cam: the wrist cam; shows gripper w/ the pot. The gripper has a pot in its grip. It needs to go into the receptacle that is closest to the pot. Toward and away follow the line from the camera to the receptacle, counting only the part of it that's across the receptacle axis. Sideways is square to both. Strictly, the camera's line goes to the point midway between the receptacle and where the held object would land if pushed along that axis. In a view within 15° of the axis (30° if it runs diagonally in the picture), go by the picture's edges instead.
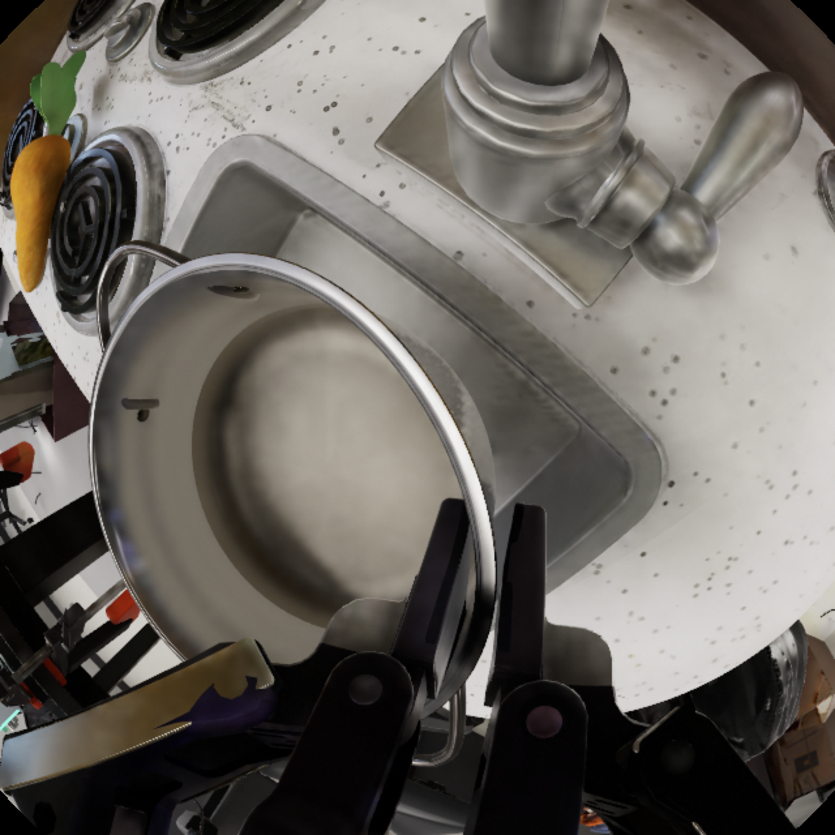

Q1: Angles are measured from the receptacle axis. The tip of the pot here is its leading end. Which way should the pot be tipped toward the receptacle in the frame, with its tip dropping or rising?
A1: rising
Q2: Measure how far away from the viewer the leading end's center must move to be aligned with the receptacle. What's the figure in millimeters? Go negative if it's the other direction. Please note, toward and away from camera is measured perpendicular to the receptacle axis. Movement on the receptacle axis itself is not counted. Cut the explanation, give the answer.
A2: 12
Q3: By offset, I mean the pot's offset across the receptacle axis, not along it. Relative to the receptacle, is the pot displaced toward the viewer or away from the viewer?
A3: Toward the viewer
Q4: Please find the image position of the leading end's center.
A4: x=332, y=473
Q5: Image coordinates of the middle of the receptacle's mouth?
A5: x=317, y=439
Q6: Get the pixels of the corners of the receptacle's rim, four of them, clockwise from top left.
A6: x=232, y=152, x=646, y=480, x=412, y=656, x=128, y=407
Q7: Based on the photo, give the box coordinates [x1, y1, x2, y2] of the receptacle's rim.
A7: [128, 152, 646, 656]
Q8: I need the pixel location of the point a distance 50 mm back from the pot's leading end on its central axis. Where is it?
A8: x=241, y=522
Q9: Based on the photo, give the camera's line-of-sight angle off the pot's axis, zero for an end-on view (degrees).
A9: 33°
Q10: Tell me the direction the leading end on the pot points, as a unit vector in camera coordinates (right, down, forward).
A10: [0.29, -0.13, 0.95]
